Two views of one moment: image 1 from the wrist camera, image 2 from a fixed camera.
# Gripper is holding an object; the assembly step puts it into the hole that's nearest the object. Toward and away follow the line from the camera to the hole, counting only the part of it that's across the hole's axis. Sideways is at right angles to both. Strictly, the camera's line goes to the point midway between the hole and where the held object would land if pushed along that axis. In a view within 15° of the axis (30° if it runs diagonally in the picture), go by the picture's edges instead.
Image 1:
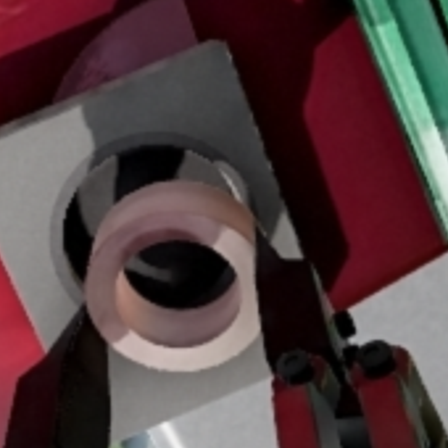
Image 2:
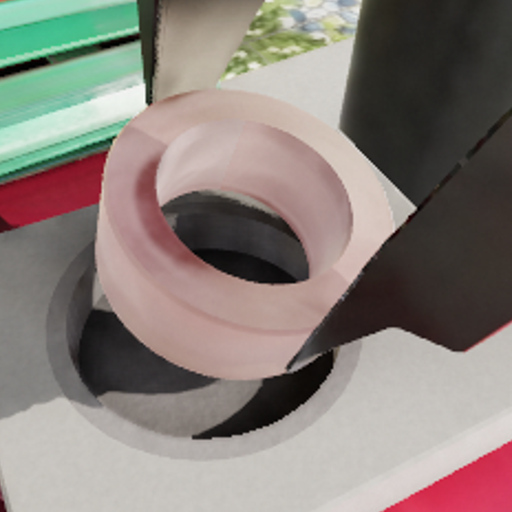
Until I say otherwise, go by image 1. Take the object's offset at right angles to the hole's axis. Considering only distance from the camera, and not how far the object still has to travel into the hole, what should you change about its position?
Move it closer to the camera
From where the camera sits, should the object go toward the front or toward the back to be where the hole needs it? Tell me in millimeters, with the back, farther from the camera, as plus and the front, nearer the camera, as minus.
-6 mm
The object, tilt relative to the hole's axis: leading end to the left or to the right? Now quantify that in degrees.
Right, 14 deg
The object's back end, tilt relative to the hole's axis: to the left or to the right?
Left
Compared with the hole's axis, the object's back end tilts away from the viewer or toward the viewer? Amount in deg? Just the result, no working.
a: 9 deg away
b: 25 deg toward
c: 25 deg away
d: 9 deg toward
a
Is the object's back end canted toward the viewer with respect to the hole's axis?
No
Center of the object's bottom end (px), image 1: (180, 259)
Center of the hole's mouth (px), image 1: (156, 237)
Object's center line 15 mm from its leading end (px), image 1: (178, 292)
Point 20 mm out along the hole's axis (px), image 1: (166, 259)
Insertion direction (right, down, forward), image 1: [-0.13, -0.26, 0.96]
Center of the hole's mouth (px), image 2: (205, 309)
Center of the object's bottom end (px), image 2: (227, 258)
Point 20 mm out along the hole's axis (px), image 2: (202, 225)
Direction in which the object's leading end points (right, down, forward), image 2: [-0.26, 0.48, 0.84]
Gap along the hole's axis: 7 mm
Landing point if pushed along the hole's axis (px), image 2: (227, 285)
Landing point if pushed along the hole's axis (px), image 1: (176, 252)
